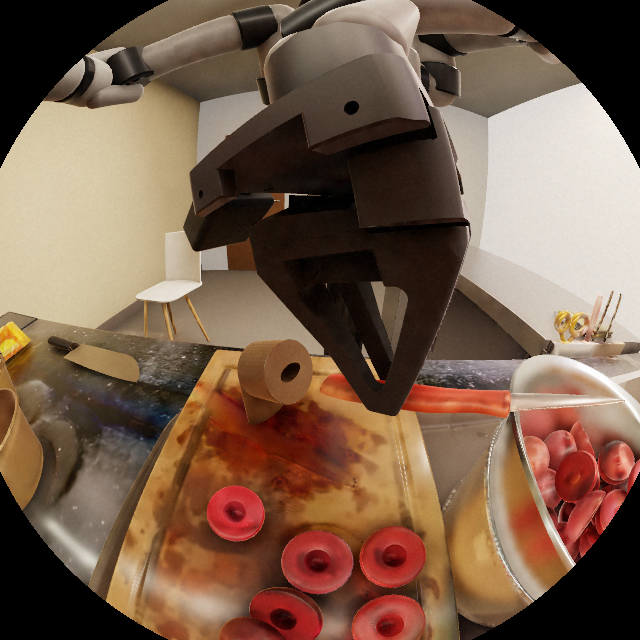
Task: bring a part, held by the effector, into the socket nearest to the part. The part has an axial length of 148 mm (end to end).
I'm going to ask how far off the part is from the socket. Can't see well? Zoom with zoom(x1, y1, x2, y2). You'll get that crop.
zoom(280, 280, 470, 470)
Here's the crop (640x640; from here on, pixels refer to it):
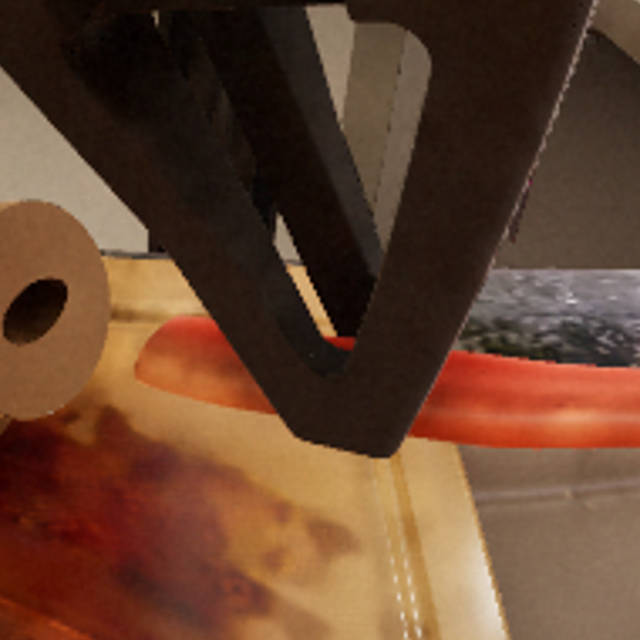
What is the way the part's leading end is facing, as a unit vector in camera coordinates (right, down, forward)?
[-0.77, 0.01, 0.63]
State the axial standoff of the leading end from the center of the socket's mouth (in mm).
25.9 mm
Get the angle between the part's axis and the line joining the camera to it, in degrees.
53 degrees
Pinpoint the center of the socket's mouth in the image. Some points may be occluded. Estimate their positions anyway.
(36, 310)
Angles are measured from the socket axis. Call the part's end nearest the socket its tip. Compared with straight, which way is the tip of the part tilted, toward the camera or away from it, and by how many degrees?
Toward the camera, 2°
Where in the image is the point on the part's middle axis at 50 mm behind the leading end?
(463, 396)
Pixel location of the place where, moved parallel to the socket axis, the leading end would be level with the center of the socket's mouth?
(44, 336)
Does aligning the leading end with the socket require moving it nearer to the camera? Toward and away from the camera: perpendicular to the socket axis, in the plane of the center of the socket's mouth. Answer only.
yes
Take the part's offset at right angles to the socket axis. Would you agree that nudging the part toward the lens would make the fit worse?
No
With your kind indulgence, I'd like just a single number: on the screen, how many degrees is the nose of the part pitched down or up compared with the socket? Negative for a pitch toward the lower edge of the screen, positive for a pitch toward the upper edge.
+4°
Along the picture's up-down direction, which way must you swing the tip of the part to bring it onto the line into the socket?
Downward
